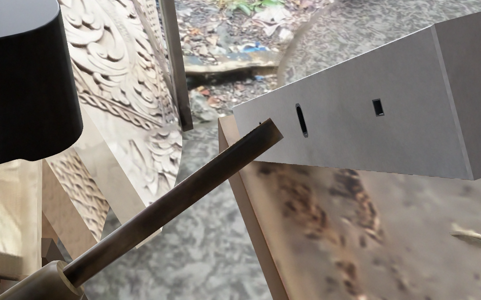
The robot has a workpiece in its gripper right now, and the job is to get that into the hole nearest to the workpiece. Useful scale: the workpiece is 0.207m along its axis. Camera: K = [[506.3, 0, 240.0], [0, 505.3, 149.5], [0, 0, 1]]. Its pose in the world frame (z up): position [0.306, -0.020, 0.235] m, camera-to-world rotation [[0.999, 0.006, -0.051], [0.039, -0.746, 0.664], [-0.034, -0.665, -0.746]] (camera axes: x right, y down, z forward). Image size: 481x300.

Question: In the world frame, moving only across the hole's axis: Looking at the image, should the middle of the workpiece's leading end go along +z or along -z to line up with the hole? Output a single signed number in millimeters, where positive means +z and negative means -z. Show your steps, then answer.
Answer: Move down in the image ≈ 0.1 mm, along [0.28, -0.69, -0.66]
Move farther from the camera ≈ 0.0 mm, along [-0.25, 0.62, -0.75]
z: 0.1 × -0.66 + 0.0 × -0.75 = -0.1 mm
=> -0.1
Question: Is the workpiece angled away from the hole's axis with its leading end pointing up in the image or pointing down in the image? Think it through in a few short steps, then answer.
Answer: Leading end at (276, 127)
50 mm back along its center line: (163, 210)
If it were straight, that would be at (140, 167)
The difference has a component of 48.8 px down in the image
At about 2.88 px/mm, that's 48.8 / 2.88 = 16.9 mm
Its rear end leans asin(16.9 / 50) = 20° that way, so its leading end points up in the image
=> up
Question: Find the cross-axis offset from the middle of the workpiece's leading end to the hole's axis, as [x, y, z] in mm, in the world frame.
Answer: [0.0, 0.0, -0.1]
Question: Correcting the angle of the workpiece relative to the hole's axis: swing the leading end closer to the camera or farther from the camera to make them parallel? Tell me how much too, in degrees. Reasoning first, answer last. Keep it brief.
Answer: If it were straight, the workpiece would be seen about 74° from end-on
It's seen about 83° from end-on
Its rear end leans 83 - 74 = 9° farther from the camera, so its leading end points closer to the camera
=> farther, 9°
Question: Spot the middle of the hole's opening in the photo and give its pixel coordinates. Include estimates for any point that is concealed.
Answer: (301, 120)
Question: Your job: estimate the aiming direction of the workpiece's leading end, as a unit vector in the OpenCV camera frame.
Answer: [0.81, -0.59, 0.05]
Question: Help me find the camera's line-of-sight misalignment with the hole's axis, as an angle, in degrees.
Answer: 71°
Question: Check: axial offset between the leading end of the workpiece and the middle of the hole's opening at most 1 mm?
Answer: no
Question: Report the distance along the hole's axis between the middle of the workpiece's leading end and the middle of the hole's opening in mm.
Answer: 9.8 mm
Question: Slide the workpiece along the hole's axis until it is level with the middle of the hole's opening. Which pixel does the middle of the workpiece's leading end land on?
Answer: (301, 120)
